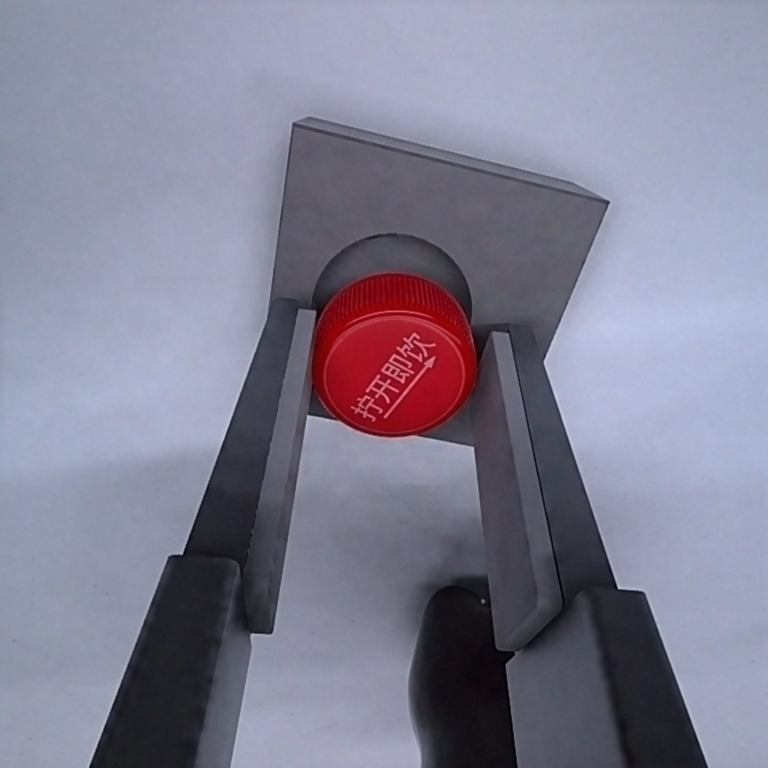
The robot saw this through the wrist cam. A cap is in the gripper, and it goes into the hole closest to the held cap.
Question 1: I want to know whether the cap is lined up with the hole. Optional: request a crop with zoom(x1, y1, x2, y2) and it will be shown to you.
zoom(180, 110, 560, 490)
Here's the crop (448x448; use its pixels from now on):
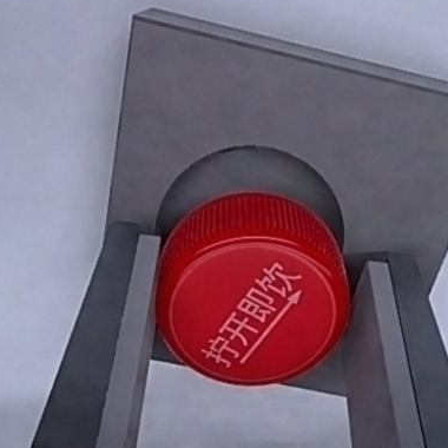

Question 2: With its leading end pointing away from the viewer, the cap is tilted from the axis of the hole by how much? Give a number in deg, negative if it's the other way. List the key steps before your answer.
Leading end at (250, 274)
10 mm back along its center line: (252, 308)
If it were straight, that would be at (251, 302)
The difference has a component of 6.9 px away from the viewer
At about 5.86 px/mm, that's 6.9 / 5.86 = 1.2 mm
Its back end leans asin(1.2 / 10) = 7° that way, so its leading end points toward the viewer
So: -7

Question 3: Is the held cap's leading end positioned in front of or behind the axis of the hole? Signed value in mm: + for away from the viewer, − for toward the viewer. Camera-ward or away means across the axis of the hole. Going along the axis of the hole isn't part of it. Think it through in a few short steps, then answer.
Leading end at (250, 274), hole at (249, 241)
Gap along the axis ≈ 3.9 mm
Pushed straight in, it lands at (250, 265)
Its miss has a component of 24.1 px away from the viewer
Scale that way ≈ 5.5 px/mm
Offset = 24.1 / 5.5 = 4.4 mm
So: 4.4

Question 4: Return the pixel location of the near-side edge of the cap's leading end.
(248, 190)

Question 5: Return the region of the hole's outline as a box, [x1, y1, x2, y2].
[155, 145, 344, 323]

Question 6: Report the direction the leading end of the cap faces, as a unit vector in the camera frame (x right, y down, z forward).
[-0.01, -0.58, 0.81]

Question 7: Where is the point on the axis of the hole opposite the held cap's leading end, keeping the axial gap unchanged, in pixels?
(249, 249)
